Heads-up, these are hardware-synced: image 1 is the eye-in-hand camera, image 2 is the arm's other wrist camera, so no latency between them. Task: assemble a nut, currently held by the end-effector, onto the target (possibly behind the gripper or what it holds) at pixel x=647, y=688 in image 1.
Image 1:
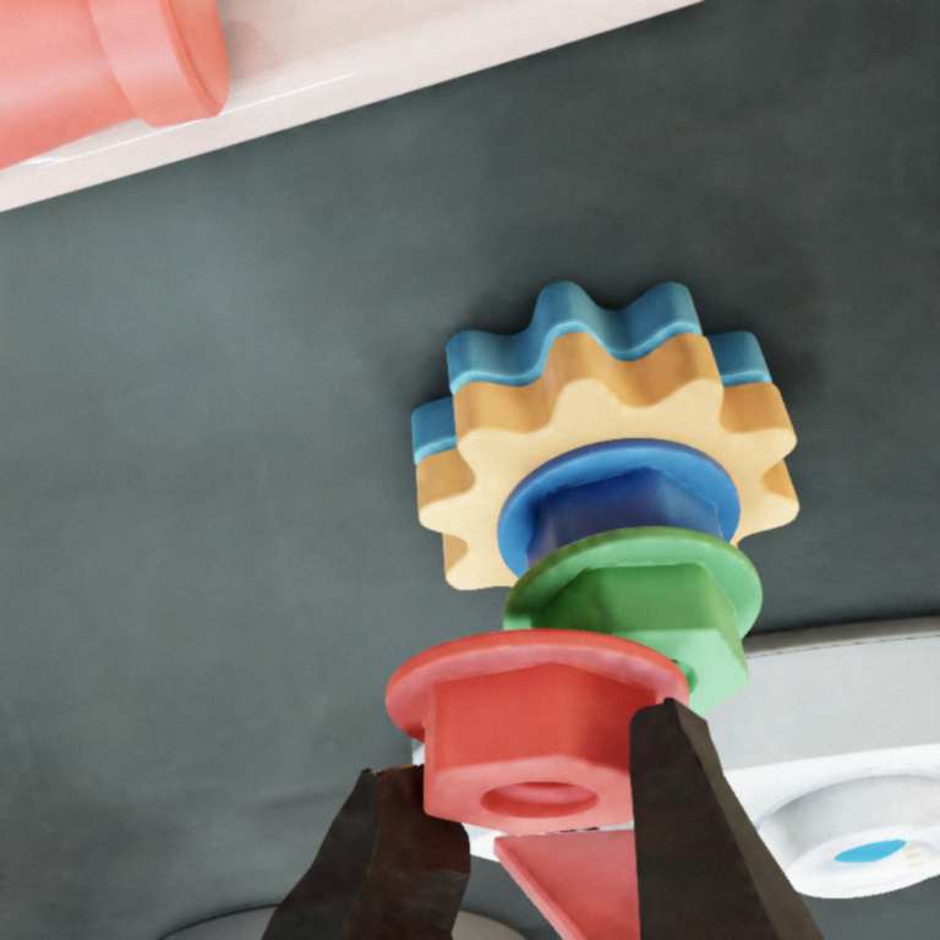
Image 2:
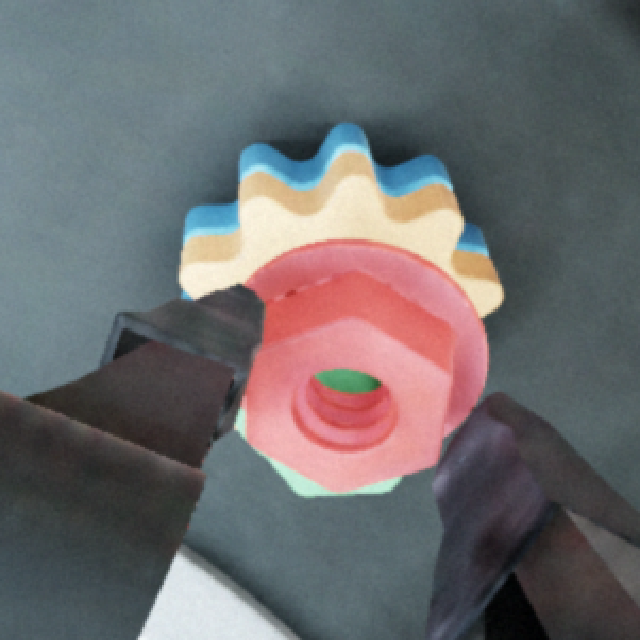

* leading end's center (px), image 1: (536, 691)
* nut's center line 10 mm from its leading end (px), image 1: (538, 777)
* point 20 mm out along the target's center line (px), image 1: (679, 840)
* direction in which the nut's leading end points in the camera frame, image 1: [0.00, -0.83, 0.56]
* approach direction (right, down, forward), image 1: [-0.08, -0.74, 0.67]
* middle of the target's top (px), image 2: (344, 436)
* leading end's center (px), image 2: (352, 352)
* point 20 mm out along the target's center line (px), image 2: (356, 533)
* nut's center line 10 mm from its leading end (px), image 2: (346, 399)
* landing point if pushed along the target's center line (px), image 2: (349, 328)
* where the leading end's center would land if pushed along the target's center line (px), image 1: (530, 649)
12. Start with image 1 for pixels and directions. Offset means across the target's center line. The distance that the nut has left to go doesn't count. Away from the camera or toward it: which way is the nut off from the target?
toward
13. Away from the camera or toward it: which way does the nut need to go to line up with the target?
away
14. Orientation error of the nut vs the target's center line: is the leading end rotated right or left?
right
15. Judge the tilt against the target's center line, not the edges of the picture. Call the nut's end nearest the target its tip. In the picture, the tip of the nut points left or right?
right
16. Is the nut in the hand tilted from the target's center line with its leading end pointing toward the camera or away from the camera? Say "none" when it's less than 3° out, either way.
toward
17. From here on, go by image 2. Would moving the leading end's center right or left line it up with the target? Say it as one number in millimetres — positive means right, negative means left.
-2.5
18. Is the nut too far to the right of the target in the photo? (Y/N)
Y
